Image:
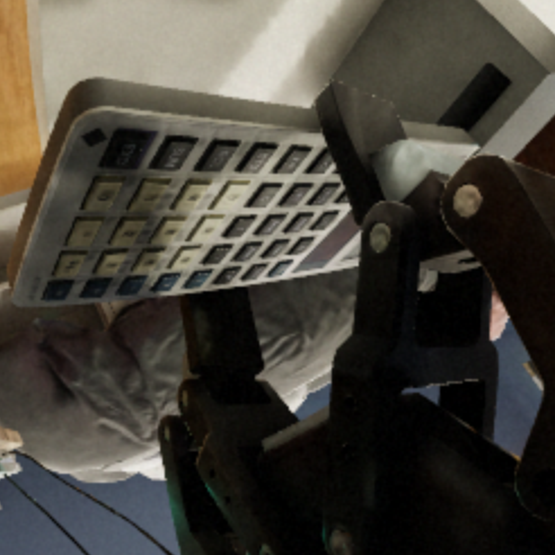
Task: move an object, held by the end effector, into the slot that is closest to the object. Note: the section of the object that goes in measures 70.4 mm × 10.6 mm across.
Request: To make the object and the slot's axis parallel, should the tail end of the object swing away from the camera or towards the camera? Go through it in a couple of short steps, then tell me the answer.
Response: If it were straight, the object would be seen about 37° from end-on
It's seen about 34° from end-on
Its tail end leans 37 - 34 = 3° towards the camera, so its leading end points away from the camera
Answer: away

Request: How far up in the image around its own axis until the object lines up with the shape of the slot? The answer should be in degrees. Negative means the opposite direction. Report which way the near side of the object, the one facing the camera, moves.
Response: -1

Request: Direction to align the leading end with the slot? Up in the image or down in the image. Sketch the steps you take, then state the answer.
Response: Leading end at (408, 201), slot at (445, 135)
Gap along the axis ≈ 29.8 mm
Pushed straight in, it lands at (449, 186)
Its miss has a component of 50.6 px down in the image
Scale that way ≈ 2.42 px/mm
Offset = 50.6 / 2.42 = 20.9 mm
Answer: up

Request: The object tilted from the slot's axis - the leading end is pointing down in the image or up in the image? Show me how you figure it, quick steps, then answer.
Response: Leading end at (408, 201)
50 mm back along its center line: (313, 208)
If it were straight, that would be at (312, 233)
The difference has a component of 24.4 px up in the image
At about 3.33 px/mm, that's 24.4 / 3.33 = 7.3 mm
Its tail end leans asin(7.3 / 50) = 8° that way, so its leading end points down in the image
Answer: down

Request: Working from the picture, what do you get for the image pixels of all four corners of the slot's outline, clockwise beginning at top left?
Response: (489, 58), (511, 82), (405, 201), (387, 179)

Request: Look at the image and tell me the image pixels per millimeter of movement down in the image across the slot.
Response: 2.4
